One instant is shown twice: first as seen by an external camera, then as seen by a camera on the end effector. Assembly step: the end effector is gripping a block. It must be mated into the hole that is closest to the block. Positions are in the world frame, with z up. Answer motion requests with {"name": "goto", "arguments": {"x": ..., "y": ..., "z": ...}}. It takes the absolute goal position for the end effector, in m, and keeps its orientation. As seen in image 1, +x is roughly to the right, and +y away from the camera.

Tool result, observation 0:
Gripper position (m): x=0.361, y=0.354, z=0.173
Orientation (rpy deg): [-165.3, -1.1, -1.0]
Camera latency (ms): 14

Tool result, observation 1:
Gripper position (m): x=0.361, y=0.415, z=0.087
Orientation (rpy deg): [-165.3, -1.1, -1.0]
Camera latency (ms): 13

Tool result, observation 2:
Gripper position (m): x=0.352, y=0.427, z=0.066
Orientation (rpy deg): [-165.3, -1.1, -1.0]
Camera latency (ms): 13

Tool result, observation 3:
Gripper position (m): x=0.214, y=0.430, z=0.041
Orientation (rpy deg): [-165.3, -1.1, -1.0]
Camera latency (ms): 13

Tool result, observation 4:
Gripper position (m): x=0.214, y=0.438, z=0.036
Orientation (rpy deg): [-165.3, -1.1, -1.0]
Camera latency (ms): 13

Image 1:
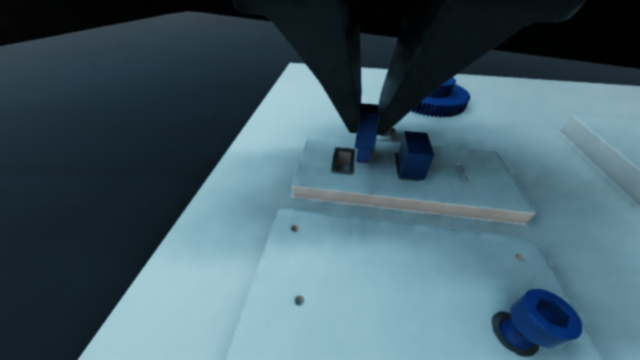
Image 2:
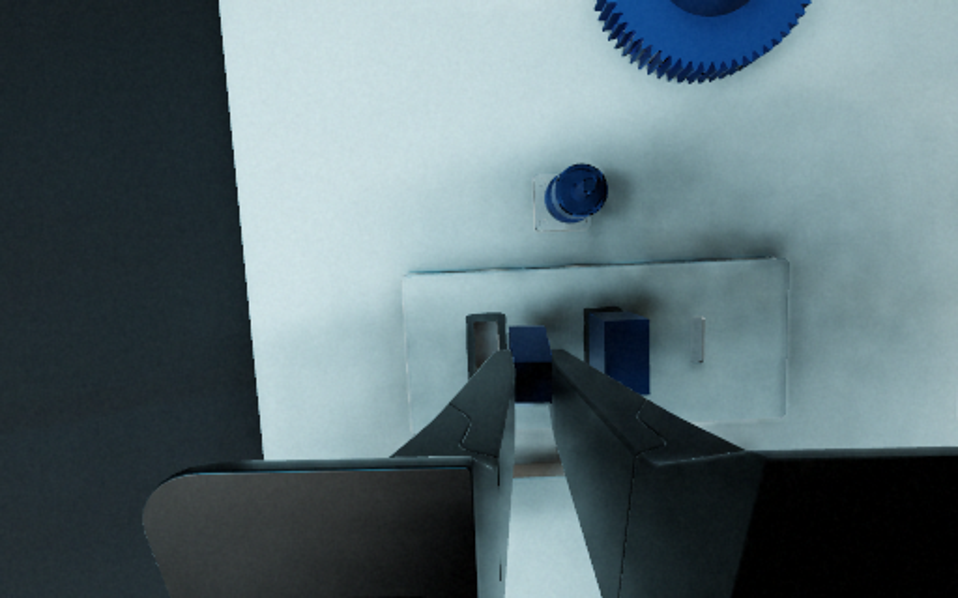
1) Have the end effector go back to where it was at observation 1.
{"name": "goto", "arguments": {"x": 0.361, "y": 0.415, "z": 0.087}}
